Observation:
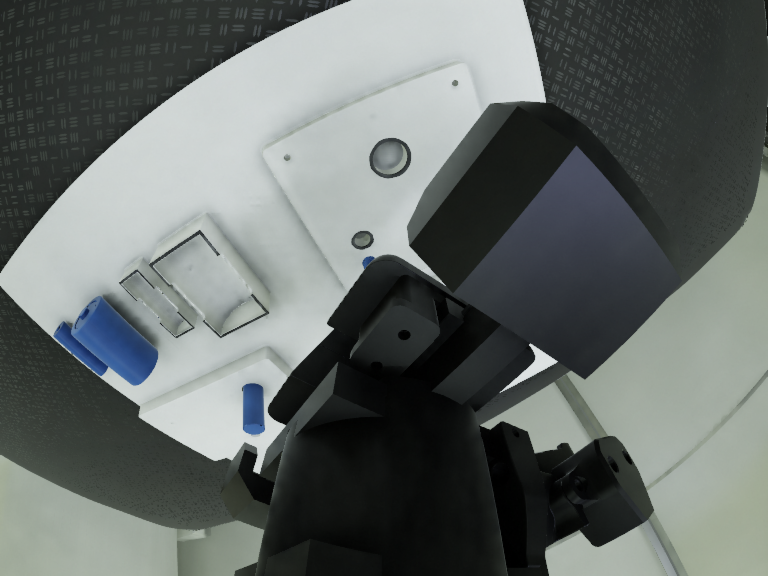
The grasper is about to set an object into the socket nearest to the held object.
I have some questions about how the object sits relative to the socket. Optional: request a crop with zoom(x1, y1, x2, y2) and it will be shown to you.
zoom(330, 200, 430, 300)
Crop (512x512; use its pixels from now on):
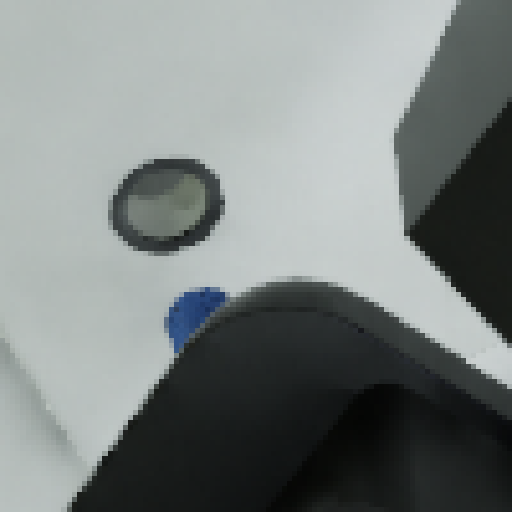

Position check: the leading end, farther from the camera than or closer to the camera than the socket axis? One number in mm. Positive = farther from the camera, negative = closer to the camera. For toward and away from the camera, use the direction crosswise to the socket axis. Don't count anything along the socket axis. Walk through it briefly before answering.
Leading end at (201, 317), socket at (167, 206)
Gap along the axis ≈ 13.8 mm
Pushed straight in, it lands at (176, 248)
Its miss has a component of 42.6 px farther from the camera
Scale that way ≈ 7.52 px/mm
Offset = 42.6 / 7.52 = 5.7 mm
=> +5.7
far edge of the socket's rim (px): (179, 238)
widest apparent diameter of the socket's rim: 83 px
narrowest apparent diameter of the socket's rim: 69 px
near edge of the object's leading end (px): (191, 289)
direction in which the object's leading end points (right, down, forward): [-0.32, -0.66, 0.68]
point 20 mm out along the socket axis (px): (204, 306)
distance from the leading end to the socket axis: 5.7 mm
